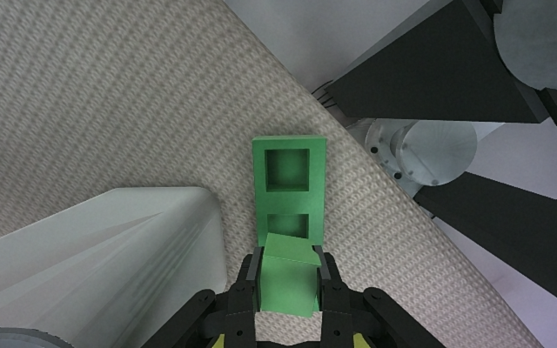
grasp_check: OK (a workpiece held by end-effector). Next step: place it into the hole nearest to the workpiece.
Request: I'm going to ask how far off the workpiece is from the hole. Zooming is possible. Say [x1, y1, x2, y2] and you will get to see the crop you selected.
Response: [210, 150, 370, 310]
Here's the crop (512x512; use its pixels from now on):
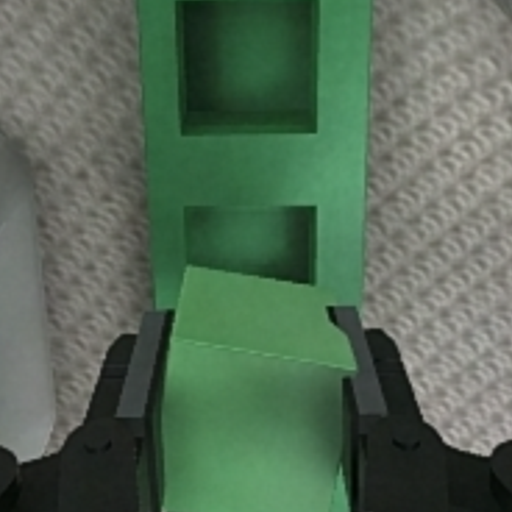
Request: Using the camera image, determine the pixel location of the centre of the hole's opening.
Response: (250, 265)
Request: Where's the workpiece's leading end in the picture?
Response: (249, 345)
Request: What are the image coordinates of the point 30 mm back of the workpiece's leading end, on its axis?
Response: (249, 422)
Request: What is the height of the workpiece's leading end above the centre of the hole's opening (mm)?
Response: 34.0 mm
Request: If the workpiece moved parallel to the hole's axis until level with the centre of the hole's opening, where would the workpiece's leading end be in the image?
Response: (248, 271)
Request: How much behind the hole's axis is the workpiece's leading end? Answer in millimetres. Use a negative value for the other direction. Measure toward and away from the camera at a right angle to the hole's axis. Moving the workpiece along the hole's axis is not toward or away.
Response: 2.1
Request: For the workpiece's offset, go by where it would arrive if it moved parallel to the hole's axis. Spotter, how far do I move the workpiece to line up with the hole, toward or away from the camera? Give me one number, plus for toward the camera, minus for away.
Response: +2.1 mm
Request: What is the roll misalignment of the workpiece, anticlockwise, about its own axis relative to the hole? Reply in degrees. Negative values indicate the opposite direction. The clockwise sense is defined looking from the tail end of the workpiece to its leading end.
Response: -10
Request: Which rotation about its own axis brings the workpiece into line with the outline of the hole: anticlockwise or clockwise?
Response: anticlockwise
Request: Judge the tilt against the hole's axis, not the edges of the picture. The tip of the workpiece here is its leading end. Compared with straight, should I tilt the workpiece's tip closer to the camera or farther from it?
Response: Closer to the camera.
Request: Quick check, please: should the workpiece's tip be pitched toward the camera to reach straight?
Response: Yes
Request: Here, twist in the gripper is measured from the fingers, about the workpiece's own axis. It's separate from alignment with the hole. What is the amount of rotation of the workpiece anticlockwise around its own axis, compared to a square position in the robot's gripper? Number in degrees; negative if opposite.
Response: -11
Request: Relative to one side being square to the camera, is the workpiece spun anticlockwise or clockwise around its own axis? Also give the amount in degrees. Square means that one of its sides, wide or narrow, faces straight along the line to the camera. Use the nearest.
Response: clockwise, 9°
